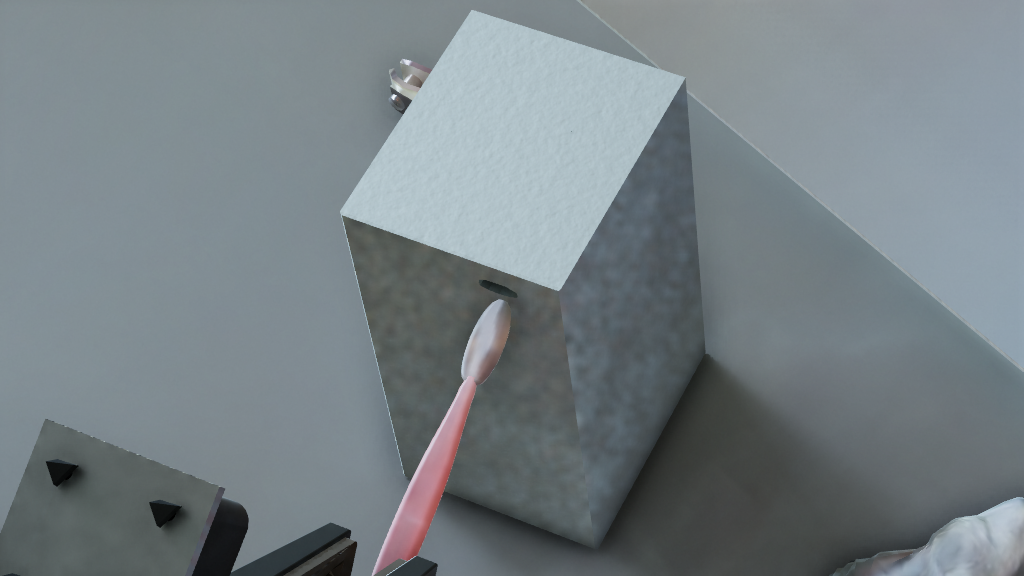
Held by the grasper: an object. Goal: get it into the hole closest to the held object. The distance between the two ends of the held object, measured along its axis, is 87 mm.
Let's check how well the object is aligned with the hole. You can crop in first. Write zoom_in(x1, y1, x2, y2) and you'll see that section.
zoom_in(410, 250, 590, 430)
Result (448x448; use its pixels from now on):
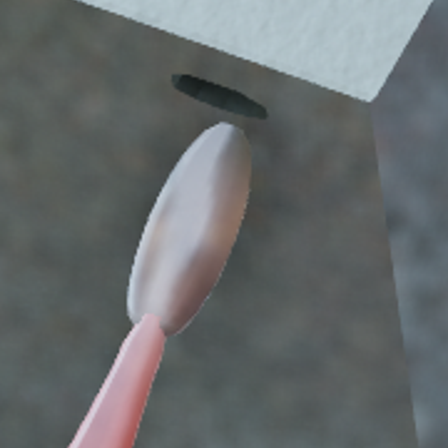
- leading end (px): [232, 129]
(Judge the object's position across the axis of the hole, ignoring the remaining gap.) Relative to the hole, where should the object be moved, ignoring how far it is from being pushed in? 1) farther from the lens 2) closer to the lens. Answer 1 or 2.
2
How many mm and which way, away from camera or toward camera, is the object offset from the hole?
0.8 mm away from the camera.
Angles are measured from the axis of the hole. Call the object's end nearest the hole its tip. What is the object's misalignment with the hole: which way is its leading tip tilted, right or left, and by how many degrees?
Left, 8.3 degrees
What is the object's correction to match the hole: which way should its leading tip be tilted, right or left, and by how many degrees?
Right, 8.3 degrees
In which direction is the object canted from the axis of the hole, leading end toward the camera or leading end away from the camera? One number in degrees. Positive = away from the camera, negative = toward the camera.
-6.6
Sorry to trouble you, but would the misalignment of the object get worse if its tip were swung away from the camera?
No
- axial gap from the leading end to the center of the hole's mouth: 1.3 mm
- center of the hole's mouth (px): [219, 96]
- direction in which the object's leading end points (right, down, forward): [0.35, -0.86, 0.38]
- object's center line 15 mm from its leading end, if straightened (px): [135, 290]
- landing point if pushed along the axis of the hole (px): [240, 116]
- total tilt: 10.5 deg
